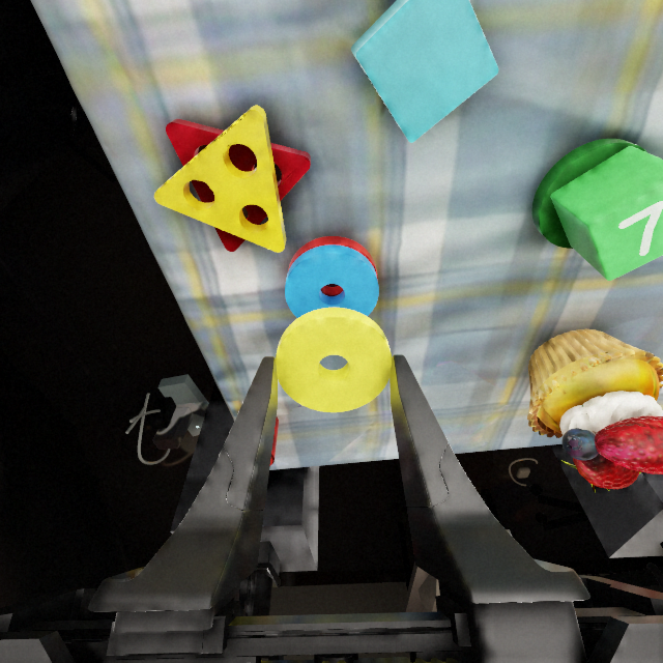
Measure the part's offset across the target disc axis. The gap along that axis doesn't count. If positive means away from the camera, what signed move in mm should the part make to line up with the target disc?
-2.9 mm

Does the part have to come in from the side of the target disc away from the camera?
Yes

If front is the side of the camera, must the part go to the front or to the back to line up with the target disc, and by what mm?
To the front, 2.9 mm.

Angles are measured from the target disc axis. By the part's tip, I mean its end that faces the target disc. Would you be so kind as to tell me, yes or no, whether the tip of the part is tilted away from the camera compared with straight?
Yes

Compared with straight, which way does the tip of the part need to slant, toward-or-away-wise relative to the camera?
Toward the camera

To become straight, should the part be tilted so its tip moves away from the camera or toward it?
It should be tilted so its tip moves toward the camera.
